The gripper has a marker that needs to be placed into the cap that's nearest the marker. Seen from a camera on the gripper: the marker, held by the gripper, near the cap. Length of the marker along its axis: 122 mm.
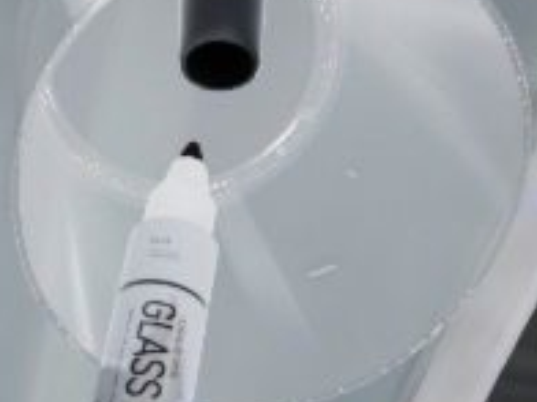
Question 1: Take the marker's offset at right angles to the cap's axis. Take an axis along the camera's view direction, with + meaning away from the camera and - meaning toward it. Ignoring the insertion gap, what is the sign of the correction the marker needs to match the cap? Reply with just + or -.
-
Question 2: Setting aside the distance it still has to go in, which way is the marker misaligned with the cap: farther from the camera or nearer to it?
Farther
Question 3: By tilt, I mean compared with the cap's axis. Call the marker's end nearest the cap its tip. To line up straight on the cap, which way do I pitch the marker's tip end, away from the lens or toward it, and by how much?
Toward the lens, 7°
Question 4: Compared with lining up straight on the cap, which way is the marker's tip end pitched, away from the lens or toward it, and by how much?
Away from the lens, 7°
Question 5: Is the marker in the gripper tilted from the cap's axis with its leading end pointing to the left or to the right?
right
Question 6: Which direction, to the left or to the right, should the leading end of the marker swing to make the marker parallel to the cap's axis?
left
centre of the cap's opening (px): (219, 65)
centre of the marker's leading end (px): (194, 143)
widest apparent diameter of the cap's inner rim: 69 px
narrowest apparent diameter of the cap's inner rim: 47 px
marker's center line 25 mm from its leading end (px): (173, 248)
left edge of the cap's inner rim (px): (184, 64)
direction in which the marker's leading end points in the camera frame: [0.16, -0.86, 0.49]
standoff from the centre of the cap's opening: 16.7 mm
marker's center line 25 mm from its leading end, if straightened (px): (188, 258)
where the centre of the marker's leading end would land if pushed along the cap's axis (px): (198, 73)
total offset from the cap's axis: 4.8 mm
